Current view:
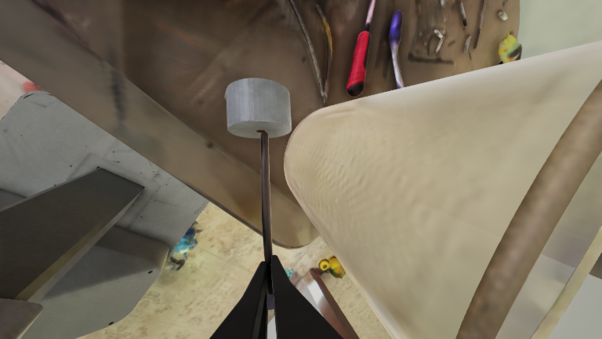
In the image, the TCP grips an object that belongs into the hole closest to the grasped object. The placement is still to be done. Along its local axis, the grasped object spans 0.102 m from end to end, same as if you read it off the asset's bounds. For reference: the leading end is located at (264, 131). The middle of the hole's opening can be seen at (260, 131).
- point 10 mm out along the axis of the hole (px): (261, 146)
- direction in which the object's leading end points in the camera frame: [-0.06, -1.00, 0.08]
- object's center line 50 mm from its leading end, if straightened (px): (267, 208)
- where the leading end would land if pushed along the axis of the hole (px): (264, 130)

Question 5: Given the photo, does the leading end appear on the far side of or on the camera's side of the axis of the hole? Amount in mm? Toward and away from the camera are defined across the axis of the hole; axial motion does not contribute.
Hard to tell from this view: probably between 11.0 mm to the camera's side and 1.0 mm to the camera's side. I'd look again from closer, or from another side.
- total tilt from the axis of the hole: 1 degree
